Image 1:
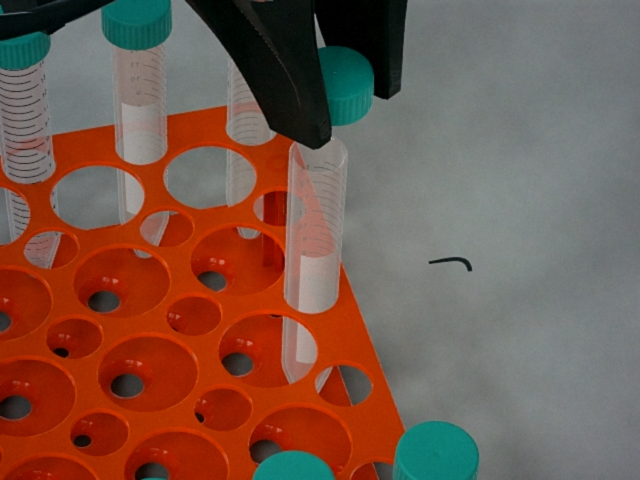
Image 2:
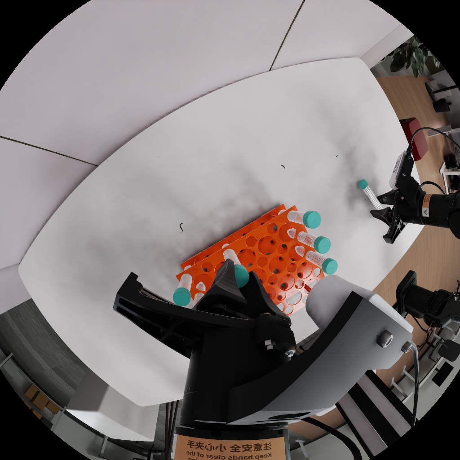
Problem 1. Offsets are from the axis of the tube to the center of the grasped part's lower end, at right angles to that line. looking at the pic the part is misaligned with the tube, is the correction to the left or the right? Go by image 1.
to the left

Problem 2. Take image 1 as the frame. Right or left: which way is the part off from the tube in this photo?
It's off to the right.

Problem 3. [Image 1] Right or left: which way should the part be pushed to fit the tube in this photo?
It should be pushed to the left.

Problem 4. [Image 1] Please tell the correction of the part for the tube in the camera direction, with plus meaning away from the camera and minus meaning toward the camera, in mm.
-1 mm

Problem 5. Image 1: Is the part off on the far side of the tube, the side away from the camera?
Yes

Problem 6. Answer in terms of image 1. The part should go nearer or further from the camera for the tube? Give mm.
Nearer, 1 mm.
